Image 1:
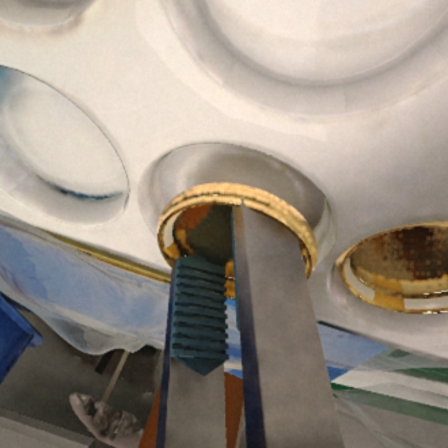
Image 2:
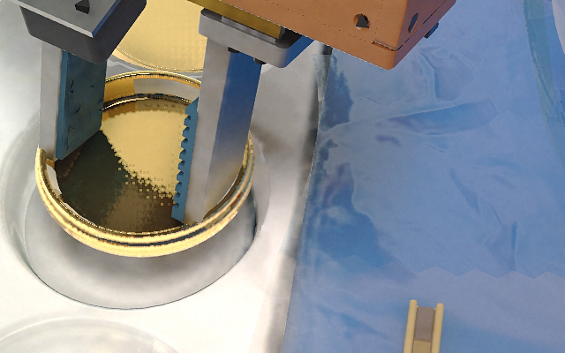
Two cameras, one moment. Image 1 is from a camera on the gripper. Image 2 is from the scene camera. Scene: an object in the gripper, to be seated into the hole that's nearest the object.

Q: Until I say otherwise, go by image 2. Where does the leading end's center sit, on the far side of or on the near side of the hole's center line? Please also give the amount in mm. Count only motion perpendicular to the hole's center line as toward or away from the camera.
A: Far side, 3.1 mm
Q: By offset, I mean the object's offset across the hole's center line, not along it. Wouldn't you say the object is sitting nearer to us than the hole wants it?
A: No
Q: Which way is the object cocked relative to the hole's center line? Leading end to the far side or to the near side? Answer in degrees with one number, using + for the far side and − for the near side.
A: -1
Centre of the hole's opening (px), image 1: (230, 224)
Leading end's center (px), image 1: (236, 239)
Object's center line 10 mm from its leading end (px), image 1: (231, 257)
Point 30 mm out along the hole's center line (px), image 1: (212, 283)
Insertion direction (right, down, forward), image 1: [0.25, -0.66, 0.71]
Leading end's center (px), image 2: (146, 171)
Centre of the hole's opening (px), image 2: (134, 188)
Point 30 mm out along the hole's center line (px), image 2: (126, 129)
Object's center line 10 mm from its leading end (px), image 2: (144, 151)
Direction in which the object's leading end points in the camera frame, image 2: [0.00, 0.60, 0.80]
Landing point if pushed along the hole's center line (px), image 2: (147, 178)
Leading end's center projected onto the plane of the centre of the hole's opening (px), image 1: (238, 232)
